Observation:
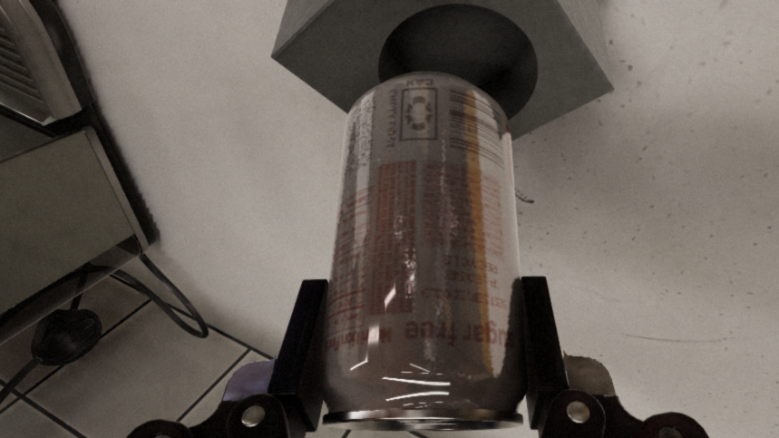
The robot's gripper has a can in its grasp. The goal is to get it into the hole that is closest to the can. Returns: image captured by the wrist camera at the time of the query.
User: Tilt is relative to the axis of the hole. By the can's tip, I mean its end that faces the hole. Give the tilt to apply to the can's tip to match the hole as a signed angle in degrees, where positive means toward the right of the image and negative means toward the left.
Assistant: +2°
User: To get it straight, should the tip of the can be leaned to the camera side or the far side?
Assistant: Lean it 4° to the far side.
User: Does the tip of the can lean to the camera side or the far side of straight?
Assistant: It leans to the camera side, by 4°.
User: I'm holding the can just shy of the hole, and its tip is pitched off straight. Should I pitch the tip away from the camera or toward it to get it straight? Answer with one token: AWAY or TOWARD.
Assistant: AWAY
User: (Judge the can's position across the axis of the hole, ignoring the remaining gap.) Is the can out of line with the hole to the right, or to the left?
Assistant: left
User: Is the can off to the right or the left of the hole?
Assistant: It's off to the left.
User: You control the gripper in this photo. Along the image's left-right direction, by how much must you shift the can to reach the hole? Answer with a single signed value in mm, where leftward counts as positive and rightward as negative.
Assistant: -10.0 mm
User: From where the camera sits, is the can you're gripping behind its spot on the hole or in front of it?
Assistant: Behind
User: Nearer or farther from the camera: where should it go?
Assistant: nearer
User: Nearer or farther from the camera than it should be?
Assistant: farther
